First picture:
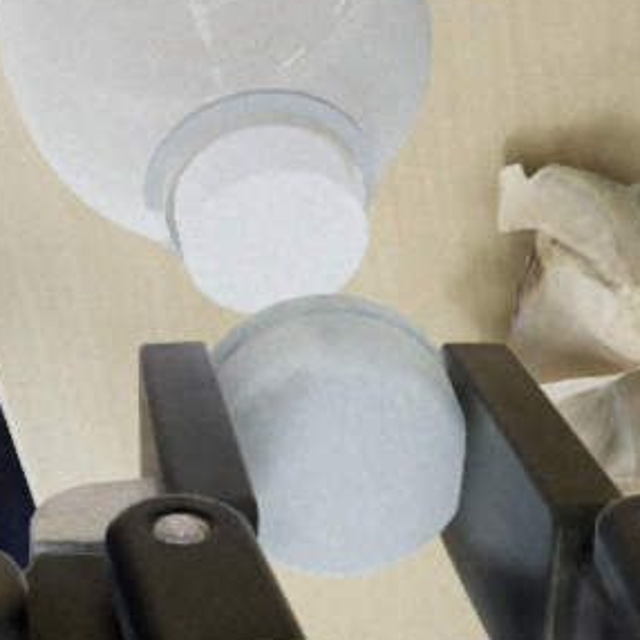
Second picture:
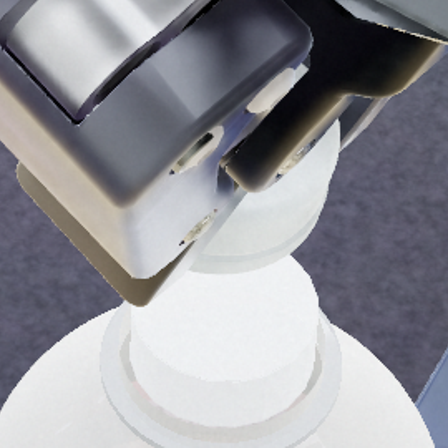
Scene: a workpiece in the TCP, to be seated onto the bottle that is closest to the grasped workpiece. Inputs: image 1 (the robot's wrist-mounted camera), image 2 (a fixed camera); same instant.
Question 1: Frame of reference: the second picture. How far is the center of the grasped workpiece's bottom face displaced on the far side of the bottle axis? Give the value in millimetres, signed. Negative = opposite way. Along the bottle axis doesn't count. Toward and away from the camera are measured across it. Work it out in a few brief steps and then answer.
The second picture: leading end at x=203, y=171, bottle at x=224, y=305
The first picture: leading end at x=321, y=407, bottle at x=276, y=245
Let g be the gap along the axis, d the offset away from the second picture's camera, and s the offset to the right in the second picture
s ≈ -3.5 mm
In the second picture it looks 15.1 mm out along the axis: 0.61 g + 0.79 d = 15.1
In the first picture it looks -0.2 mm across the axis (right is positive): -0.93 d - 0.38 s = -0.2
Solving: g = 22.6 mm, d = 1.6 mm
=> 1.6

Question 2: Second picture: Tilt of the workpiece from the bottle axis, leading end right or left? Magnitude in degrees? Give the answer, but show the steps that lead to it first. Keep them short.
Leading end at x=203, y=171
10 mm back along its center line: x=222, y=122
If it were straight, that would be at x=207, y=114
The difference has a component of 16.3 px right
At about 8.91 px/mm, that's 16.3 / 8.91 = 1.8 mm
Its tail end leans asin(1.8 / 10) = 10° that way, so its leading end points left
=> Left, 10°

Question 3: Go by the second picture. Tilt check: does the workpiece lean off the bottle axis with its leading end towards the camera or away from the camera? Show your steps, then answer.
Leading end at x=203, y=171
10 mm back along its center line: x=222, y=122
If it were straight, that would be at x=207, y=114
The difference has a component of 5.5 px towards the camera
At about 6.81 px/mm, that's 5.5 / 6.81 = 0.8 mm
Its tail end leans asin(0.8 / 10) = 5° that way, so its leading end points away from the camera
=> Away

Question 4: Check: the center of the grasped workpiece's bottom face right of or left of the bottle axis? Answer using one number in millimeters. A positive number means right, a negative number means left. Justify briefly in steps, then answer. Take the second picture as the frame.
Leading end at x=203, y=171, bottle at x=224, y=305
Gap along the axis ≈ 22.6 mm
Pushed straight on, it lands at x=196, y=291
Its miss has a component of 29.4 px left
Scale that way ≈ 8.46 px/mm
Offset = 29.4 / 8.46 = 3.5 mm
=> -3.5
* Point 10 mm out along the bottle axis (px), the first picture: x=292, y=302
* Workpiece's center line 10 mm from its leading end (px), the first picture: x=338, y=464
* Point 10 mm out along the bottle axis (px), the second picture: x=228, y=252
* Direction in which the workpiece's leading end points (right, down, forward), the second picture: [-0.19, 0.59, 0.79]
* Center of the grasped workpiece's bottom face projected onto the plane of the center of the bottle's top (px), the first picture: x=281, y=269
